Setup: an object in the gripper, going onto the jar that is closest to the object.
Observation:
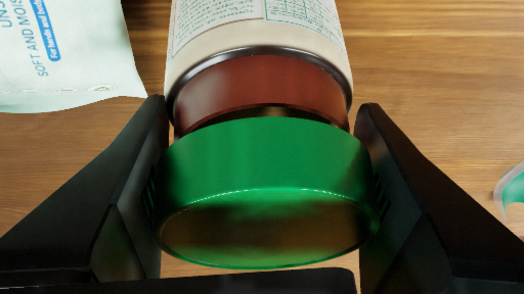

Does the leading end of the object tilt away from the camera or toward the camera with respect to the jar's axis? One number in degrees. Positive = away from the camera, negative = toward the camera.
-1.9

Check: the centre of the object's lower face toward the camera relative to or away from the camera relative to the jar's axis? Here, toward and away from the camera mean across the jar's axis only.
toward

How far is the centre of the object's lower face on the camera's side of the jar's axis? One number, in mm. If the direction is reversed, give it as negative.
+2.4
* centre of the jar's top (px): (263, 158)
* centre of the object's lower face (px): (263, 176)
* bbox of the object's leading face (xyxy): [155, 116, 370, 217]
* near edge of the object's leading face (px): (258, 116)
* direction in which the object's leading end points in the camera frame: [-0.05, -0.86, 0.51]
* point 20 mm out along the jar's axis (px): (267, 214)
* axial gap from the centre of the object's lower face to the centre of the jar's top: 8.0 mm
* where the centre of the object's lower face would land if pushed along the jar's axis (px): (262, 155)
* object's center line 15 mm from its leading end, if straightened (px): (266, 220)
